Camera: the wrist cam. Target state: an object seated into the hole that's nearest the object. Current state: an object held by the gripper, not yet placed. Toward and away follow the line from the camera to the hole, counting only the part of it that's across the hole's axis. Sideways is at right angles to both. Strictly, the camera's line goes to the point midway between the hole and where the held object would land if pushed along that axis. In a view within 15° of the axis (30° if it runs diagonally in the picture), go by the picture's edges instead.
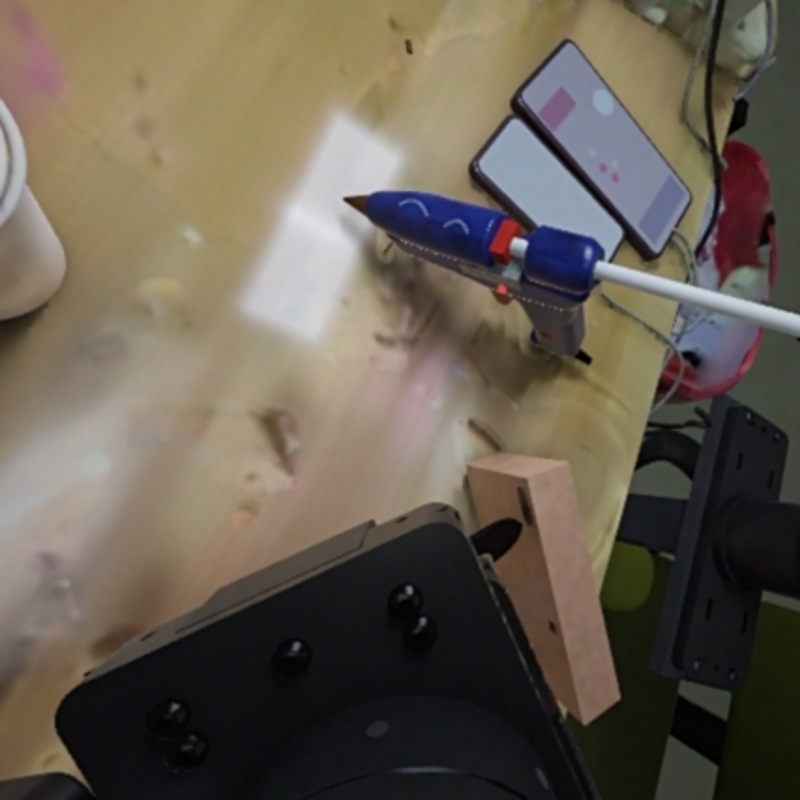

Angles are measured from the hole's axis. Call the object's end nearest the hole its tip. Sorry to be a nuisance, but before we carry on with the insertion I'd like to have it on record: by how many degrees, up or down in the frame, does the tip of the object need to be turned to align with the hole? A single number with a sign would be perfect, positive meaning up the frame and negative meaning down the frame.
-9°
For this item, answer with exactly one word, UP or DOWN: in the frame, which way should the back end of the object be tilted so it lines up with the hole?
UP
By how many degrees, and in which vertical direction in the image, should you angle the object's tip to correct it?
9° down
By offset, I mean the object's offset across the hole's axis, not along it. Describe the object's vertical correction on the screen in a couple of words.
Move it up
